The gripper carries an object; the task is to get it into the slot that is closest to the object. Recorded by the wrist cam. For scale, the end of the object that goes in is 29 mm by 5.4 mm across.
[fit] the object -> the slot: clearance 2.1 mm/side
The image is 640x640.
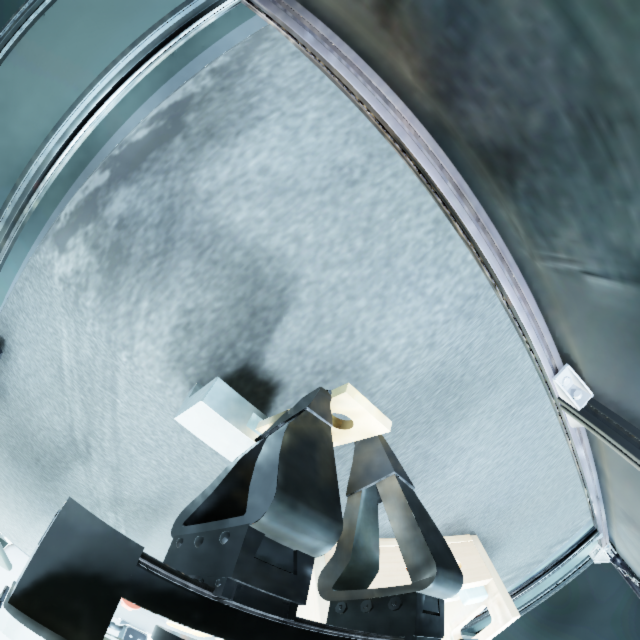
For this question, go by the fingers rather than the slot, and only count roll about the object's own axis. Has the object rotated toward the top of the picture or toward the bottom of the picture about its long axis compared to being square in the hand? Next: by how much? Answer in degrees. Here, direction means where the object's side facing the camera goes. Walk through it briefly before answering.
Across its leading end, its midline runs from x=257, y=425 to x=294, y=452
Square in the fingers, that would run from x=257, y=424 to x=294, y=452
So it's rolled about 1° toward the bottom of the picture
=> down, 1°
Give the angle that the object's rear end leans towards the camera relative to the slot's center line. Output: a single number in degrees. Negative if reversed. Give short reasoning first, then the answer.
Leading end at x=276, y=439
50 mm back along its center line: x=336, y=420
If it were straight, that would be at x=336, y=420
The difference has a component of 0.5 px further from the camera
At about 1.53 px/mm, that's 0.5 / 1.53 = 0.3 mm
Its rear end leans asin(0.3 / 50) = 0° that way
=> 0
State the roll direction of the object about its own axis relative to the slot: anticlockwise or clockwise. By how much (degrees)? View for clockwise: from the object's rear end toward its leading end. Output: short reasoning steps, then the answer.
Across its leading end, its midline runs from x=257, y=425 to x=294, y=452
Matched to the slot, that would run from x=257, y=424 to x=294, y=452
So it's rolled about 1° anticlockwise
=> anticlockwise, 1°
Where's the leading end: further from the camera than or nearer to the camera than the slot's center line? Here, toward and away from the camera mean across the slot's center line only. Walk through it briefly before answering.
Leading end at x=276, y=439, slot at x=272, y=435
Gap along the axis ≈ 0.3 mm
Pushed straight in, it lands at x=275, y=439
Its miss has a component of 2.5 px further from the camera
Scale that way ≈ 1.44 px/mm
Offset = 2.5 / 1.44 = 1.7 mm
=> further
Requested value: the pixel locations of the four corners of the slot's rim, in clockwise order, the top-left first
x=253, y=412, x=296, y=444, x=290, y=458, x=246, y=425
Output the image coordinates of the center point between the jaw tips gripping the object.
x=347, y=413
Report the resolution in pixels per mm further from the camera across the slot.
1.5
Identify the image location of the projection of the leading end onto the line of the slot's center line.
x=272, y=435
